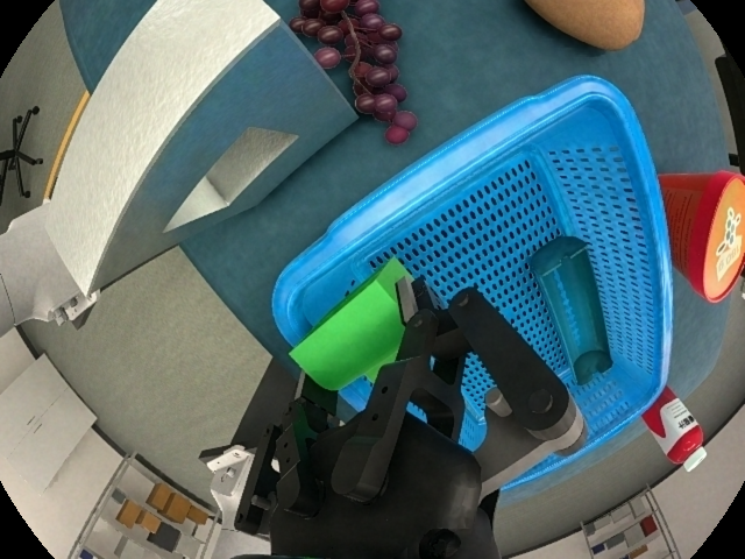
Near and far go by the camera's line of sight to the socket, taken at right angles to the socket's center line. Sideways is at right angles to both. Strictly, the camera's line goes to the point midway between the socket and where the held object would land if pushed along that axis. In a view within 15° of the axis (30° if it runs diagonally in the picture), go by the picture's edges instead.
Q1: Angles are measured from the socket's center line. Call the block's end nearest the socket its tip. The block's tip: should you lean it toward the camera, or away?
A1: toward
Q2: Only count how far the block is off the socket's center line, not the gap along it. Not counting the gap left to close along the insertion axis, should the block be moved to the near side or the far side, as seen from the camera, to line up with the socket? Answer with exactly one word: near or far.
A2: near
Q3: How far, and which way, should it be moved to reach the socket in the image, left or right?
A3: 3.0 mm left
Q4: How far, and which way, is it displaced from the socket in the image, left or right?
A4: 3.0 mm right
